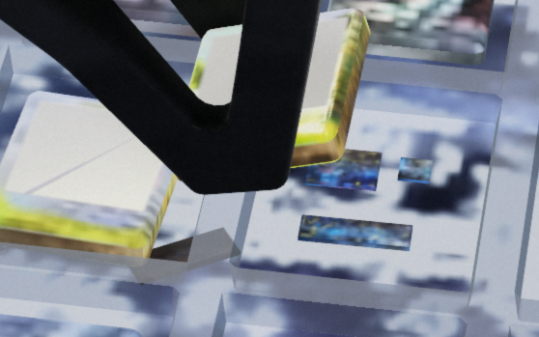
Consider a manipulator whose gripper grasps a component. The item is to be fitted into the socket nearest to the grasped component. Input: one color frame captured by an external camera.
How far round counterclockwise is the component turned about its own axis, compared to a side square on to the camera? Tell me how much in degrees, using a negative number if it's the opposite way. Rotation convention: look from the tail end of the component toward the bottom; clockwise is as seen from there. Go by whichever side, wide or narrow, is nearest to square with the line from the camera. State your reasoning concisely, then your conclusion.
Across its bottom, its midline runs from (194, 119) to (359, 95)
Square to the camera, that would run from (194, 137) to (357, 76)
So it's rolled about 21° clockwise
So: -21
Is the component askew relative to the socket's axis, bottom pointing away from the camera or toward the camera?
toward
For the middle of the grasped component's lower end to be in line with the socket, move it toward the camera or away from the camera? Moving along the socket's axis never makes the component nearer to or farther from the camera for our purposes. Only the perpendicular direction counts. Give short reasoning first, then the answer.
Bottom at (276, 107), socket at (369, 178)
Gap along the axis ≈ 11.3 mm
Pushed straight in, it lands at (275, 164)
Its miss has a component of 11.8 px away from the camera
Scale that way ≈ 4.27 px/mm
Offset = 11.8 / 4.27 = 2.8 mm
So: toward
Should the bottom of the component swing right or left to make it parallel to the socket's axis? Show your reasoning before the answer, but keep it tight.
Bottom at (276, 107)
10 mm back along its center line: (257, 55)
If it were straight, that would be at (277, 56)
The difference has a component of 20.2 px left
At about 6.69 px/mm, that's 20.2 / 6.69 = 3.0 mm
Its tail end leans asin(3.0 / 10) = 17° that way, so its bottom points right
So: left
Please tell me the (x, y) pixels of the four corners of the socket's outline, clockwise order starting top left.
(272, 71), (503, 94), (472, 293), (227, 267)
